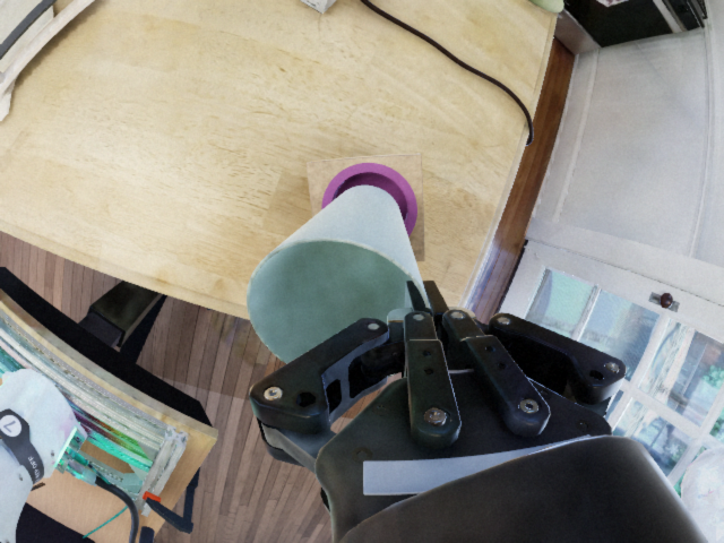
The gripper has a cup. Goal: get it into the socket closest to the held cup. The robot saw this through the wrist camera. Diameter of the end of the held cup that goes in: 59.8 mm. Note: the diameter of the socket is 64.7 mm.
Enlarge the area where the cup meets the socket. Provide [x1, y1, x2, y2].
[250, 140, 500, 390]
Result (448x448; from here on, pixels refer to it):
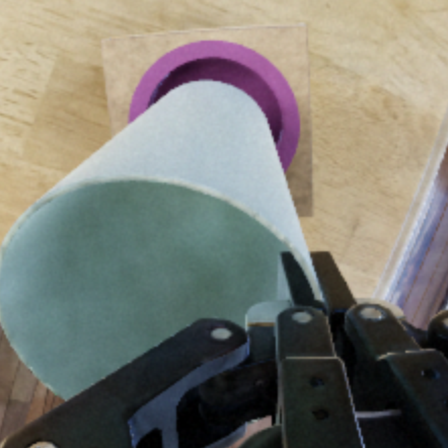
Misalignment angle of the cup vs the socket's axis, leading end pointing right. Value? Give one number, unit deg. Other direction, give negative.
+1
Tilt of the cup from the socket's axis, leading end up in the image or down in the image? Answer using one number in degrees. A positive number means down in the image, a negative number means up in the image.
-9
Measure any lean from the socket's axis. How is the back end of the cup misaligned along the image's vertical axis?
Tilted down
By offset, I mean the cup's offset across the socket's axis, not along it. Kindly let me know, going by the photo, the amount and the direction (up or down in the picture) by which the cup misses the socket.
Down, 3.6 mm
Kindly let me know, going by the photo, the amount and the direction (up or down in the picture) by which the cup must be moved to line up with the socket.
Up, 3.6 mm
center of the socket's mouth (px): (213, 126)
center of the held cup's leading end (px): (208, 138)
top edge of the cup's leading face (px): (207, 79)
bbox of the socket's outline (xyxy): [145, 57, 282, 192]
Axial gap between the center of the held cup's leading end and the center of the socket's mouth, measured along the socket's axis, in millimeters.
Unclear from nearly end-on: probably 0 to 28 mm. A look from the side would help.
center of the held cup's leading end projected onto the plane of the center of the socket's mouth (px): (210, 133)
